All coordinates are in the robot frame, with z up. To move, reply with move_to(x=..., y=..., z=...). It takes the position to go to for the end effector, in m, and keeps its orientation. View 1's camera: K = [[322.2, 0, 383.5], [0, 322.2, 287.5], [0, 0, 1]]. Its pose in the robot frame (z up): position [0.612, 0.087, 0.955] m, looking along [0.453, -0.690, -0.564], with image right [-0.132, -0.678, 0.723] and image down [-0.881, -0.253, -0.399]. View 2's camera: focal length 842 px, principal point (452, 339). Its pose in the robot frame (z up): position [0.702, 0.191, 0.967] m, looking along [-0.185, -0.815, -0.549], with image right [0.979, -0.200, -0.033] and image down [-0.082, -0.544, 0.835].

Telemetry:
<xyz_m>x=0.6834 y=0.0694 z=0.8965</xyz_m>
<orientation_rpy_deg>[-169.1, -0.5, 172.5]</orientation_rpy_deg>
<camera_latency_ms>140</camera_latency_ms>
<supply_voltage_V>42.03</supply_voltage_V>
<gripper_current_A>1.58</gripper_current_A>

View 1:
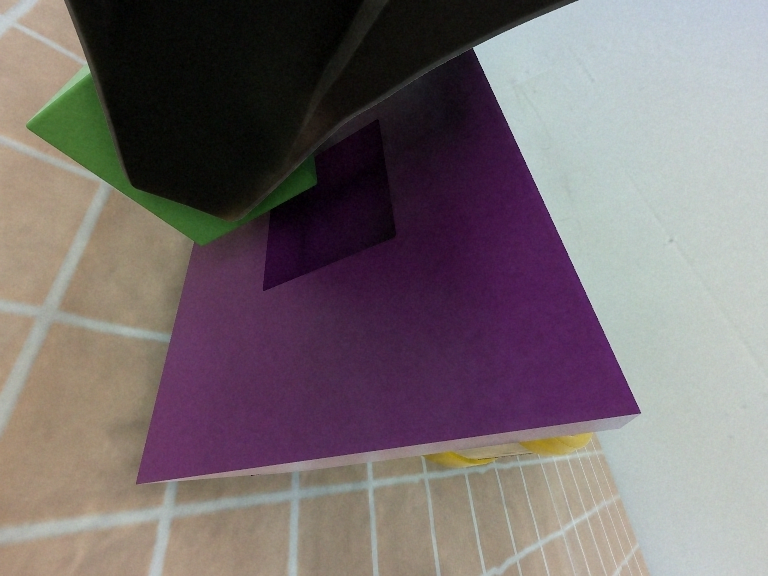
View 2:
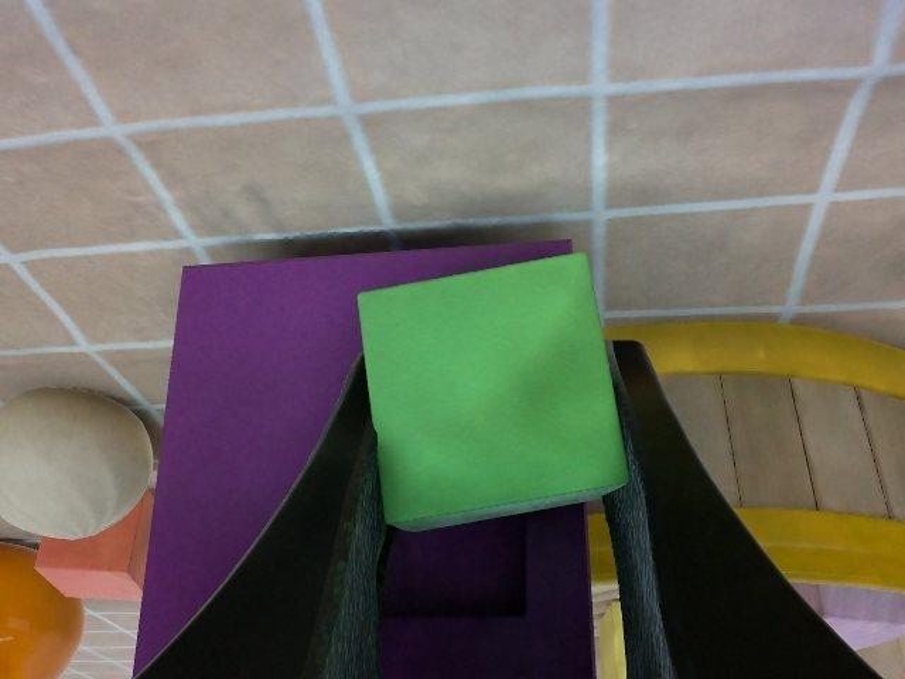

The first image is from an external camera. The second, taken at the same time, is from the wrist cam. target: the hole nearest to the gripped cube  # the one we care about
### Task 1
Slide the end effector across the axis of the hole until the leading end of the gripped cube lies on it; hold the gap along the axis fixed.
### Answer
move_to(x=0.6697, y=0.0667, z=0.9115)

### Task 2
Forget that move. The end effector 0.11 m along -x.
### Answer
move_to(x=0.5734, y=0.0694, z=0.8965)
